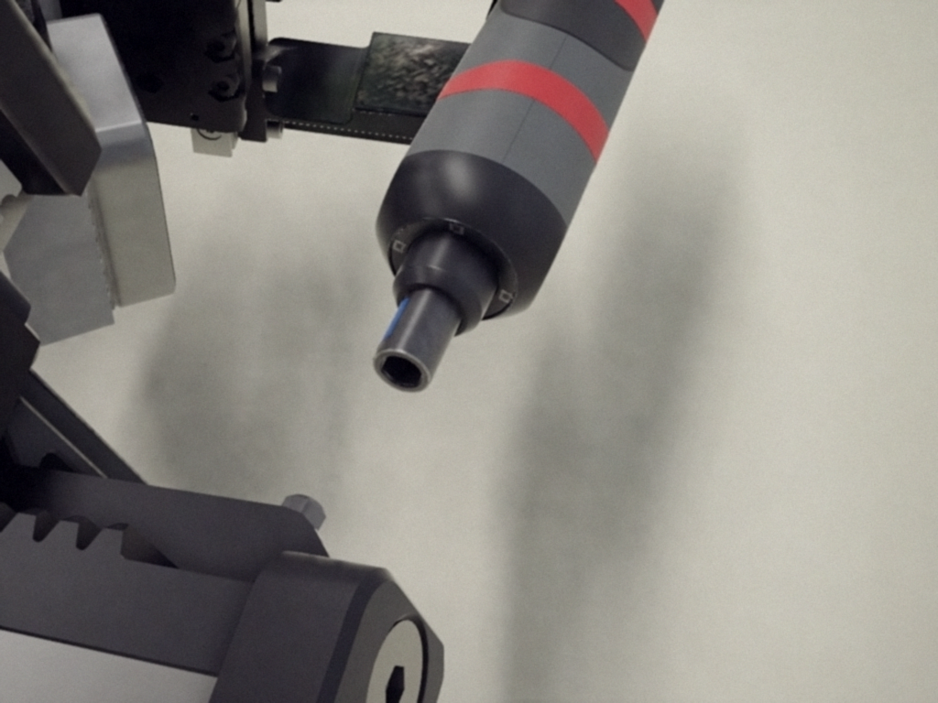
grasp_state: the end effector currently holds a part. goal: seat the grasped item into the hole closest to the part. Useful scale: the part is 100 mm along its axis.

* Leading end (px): (307,506)
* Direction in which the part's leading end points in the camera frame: [0.34, -0.67, 0.67]
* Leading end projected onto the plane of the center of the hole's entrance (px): (391,345)
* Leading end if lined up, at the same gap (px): (320,532)
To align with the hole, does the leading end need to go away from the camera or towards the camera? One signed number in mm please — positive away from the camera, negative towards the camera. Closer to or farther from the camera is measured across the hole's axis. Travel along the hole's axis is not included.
5.1
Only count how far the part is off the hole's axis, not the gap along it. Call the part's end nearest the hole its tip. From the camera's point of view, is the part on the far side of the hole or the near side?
The near side
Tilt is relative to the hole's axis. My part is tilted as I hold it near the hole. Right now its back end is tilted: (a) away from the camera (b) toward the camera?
b
